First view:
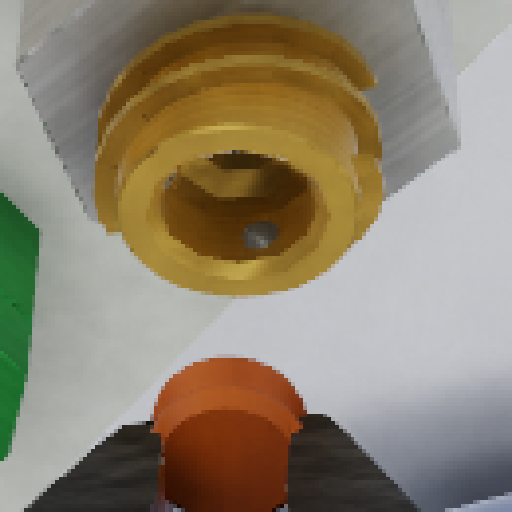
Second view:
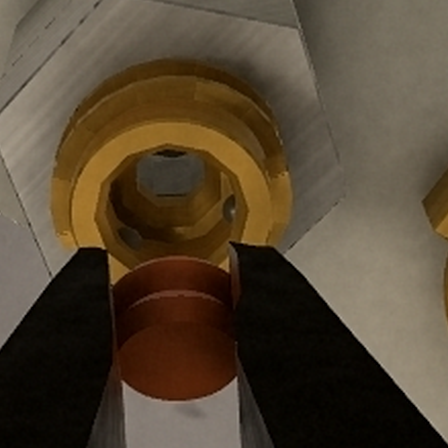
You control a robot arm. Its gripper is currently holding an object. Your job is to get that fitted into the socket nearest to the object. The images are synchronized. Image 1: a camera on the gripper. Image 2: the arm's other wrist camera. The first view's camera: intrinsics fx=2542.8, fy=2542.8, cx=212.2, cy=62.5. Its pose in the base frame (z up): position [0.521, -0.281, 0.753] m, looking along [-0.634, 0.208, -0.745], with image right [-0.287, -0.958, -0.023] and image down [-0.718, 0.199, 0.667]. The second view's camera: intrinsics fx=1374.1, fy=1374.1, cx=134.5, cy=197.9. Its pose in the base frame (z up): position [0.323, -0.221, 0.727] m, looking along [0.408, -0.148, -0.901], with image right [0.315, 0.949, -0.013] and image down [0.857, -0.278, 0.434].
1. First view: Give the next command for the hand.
Swing the object's rear end 18° away from the camera, pivoting on its leading end. Shift the object 2.0 mm toward the camera. Then guide it straight in.
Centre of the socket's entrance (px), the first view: (237, 215)
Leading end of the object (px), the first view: (230, 416)
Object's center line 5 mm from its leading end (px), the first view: (228, 451)
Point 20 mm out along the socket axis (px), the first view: (233, 404)
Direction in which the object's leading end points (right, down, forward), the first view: [0.04, -0.40, 0.92]
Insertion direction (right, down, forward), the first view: [0.02, -0.67, 0.74]
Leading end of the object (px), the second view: (176, 297)
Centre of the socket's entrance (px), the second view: (171, 214)
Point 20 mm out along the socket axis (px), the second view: (174, 320)
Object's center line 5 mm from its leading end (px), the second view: (178, 343)
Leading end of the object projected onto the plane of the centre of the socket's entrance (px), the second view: (173, 196)
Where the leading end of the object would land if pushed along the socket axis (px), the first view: (234, 232)
